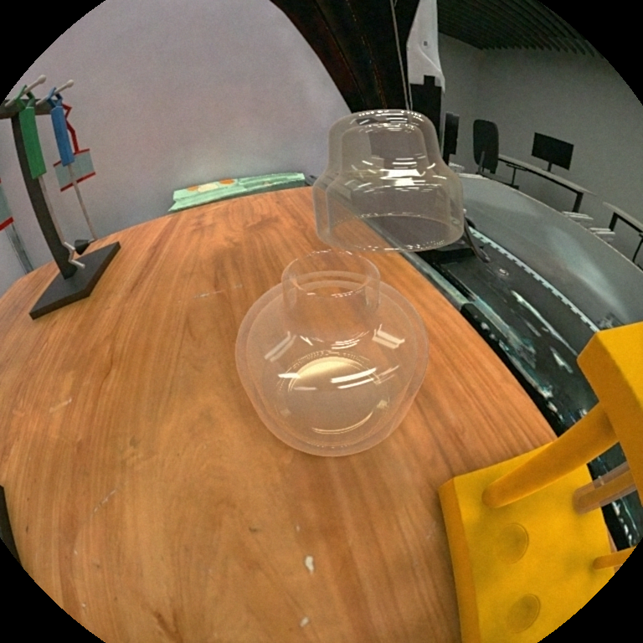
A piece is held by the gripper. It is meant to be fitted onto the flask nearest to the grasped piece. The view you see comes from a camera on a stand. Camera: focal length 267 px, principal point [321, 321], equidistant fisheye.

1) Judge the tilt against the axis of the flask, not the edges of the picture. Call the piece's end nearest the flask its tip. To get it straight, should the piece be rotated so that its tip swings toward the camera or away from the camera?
Away from the camera
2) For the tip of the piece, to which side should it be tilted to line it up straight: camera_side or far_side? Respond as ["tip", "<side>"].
["tip", "far_side"]
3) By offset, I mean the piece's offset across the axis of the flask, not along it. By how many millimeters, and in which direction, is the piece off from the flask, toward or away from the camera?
2.7 mm toward the camera
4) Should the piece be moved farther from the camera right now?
Yes
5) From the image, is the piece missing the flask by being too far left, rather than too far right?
No
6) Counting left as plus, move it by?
16.6 mm
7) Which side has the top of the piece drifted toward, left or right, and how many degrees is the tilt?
Left, 7°
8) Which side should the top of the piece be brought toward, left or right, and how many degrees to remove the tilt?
Right, 7°
